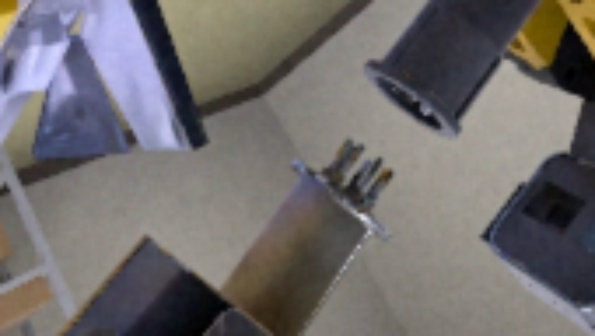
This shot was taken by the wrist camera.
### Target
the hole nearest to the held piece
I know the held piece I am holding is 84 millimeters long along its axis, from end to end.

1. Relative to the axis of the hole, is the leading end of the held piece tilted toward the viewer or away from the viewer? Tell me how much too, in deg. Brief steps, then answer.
If it were straight, the held piece would be seen about 84° from end-on
It's seen about 81° from end-on
Its rear end leans 84 - 81 = 3° toward the viewer, so its leading end points away from the viewer
Final answer: away, 3°
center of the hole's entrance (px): (407, 103)
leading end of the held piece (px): (371, 155)
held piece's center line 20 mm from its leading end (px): (322, 224)
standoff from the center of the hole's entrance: 18.2 mm
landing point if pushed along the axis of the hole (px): (415, 97)
